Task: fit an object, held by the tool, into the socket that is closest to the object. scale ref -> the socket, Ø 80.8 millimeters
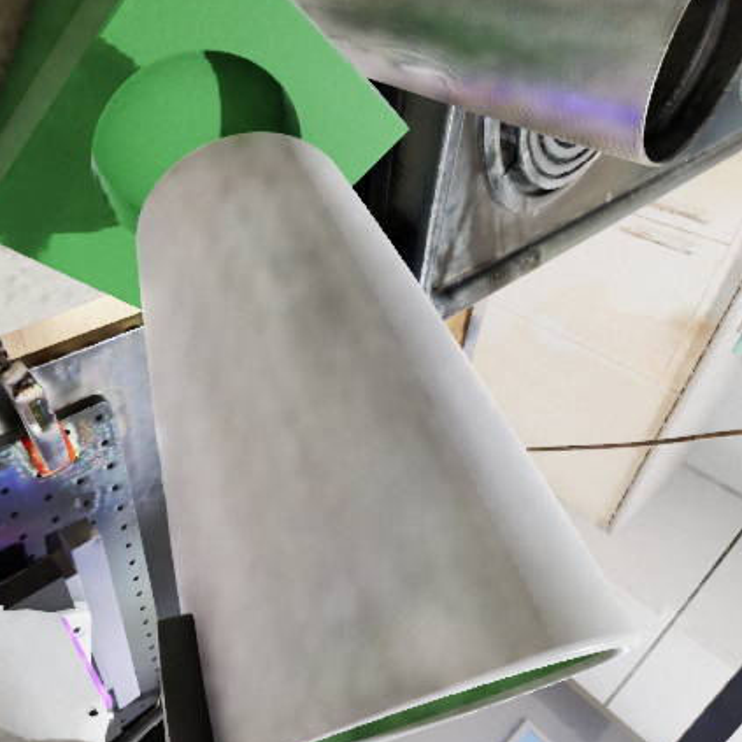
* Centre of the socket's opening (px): (200, 162)
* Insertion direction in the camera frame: [-0.24, -0.73, 0.64]
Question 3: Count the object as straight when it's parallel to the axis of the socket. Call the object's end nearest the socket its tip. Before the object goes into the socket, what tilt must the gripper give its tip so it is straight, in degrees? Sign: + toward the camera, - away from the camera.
-4°
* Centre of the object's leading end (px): (242, 226)
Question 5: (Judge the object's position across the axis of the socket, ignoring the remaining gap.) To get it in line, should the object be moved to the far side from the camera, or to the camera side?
To the camera side, 2 mm.
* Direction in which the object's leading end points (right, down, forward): [-0.26, -0.78, 0.57]
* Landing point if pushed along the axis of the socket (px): (217, 161)
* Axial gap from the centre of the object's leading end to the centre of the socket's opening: 43 mm
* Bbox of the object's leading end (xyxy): [137, 129, 341, 301]
